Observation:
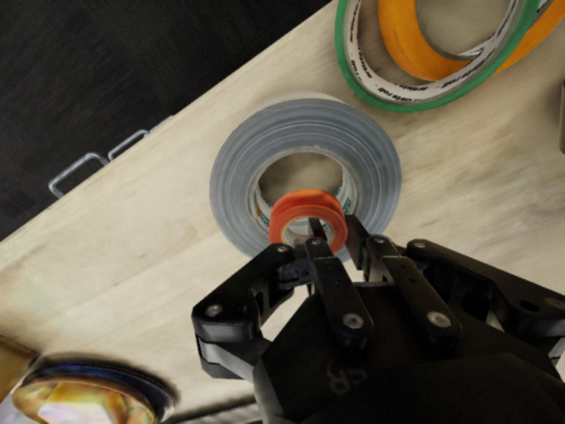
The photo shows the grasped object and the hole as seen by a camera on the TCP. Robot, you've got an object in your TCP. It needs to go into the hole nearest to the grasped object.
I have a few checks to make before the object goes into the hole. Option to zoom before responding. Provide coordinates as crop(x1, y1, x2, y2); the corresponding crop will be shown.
crop(240, 140, 450, 350)
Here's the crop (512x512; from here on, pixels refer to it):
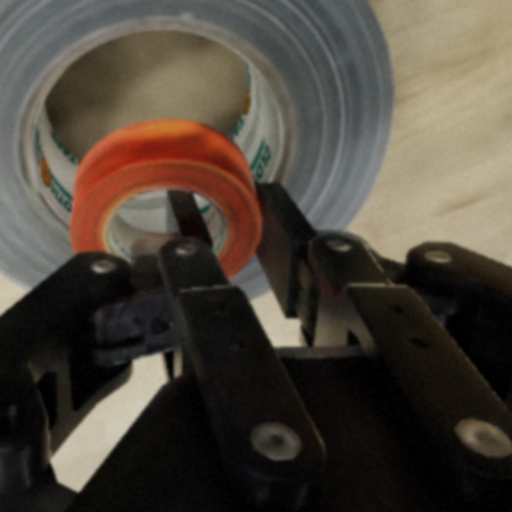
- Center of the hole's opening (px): [155, 153]
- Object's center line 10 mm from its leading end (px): [164, 214]
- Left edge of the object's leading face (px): [75, 205]
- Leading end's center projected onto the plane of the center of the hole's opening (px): [161, 185]

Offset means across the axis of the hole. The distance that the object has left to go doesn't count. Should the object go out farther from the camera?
No

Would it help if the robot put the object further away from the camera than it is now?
No

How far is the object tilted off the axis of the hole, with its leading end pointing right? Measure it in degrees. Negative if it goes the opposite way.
1

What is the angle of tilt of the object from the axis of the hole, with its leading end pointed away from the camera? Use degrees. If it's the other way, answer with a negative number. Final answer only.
-5
